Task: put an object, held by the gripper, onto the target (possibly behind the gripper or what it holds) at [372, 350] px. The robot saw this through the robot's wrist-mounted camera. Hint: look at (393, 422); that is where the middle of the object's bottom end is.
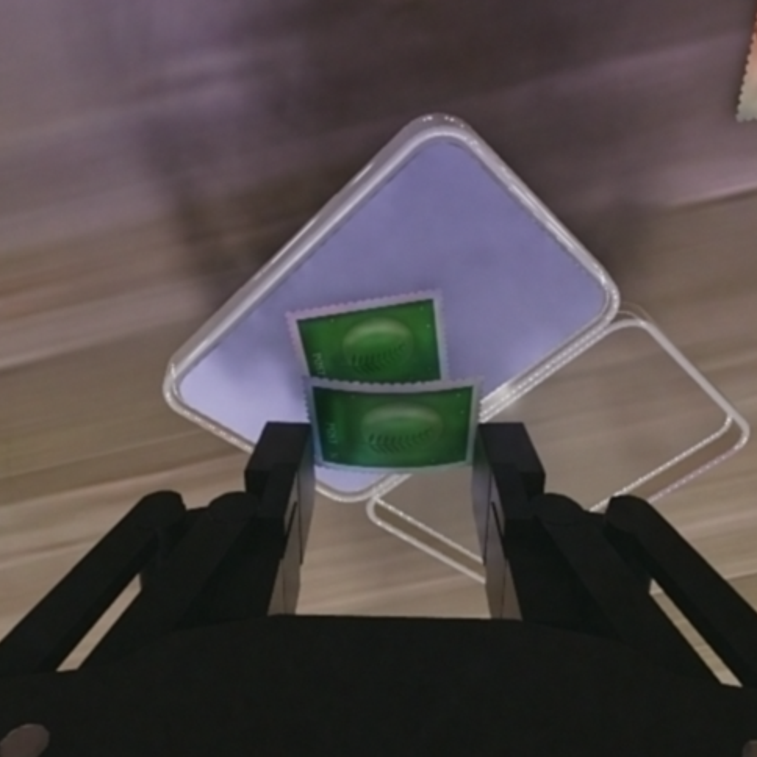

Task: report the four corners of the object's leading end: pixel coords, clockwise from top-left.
(300, 374), (484, 372), (474, 464), (315, 464)

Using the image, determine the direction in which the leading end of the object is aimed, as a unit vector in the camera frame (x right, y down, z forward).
[0.01, -0.68, 0.74]

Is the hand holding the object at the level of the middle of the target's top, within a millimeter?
no

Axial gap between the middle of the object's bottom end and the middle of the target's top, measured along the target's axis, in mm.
20.3 mm

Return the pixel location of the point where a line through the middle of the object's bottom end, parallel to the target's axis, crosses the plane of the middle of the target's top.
(383, 350)

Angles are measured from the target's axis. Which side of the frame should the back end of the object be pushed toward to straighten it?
Right

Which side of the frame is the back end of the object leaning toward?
Left

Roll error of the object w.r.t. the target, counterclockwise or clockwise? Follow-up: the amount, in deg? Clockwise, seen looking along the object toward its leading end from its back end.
5° clockwise

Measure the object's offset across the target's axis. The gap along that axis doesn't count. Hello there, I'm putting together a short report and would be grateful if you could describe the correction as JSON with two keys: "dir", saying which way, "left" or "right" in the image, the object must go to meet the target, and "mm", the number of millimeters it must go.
{"dir": "left", "mm": 2.2}

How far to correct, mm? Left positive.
2.2 mm

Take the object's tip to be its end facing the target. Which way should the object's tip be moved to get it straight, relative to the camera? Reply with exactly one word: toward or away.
away
